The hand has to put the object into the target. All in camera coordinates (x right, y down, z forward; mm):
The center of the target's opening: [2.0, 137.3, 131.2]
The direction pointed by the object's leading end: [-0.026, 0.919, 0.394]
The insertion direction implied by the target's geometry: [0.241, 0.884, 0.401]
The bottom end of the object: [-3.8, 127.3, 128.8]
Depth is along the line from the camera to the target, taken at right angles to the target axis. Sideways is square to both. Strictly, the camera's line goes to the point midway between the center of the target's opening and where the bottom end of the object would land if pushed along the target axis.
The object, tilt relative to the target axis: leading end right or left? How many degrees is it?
13 degrees left

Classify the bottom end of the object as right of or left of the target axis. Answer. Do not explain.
Left

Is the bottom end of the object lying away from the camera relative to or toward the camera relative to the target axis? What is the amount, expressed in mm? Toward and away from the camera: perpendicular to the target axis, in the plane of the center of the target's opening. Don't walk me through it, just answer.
3.4 mm away
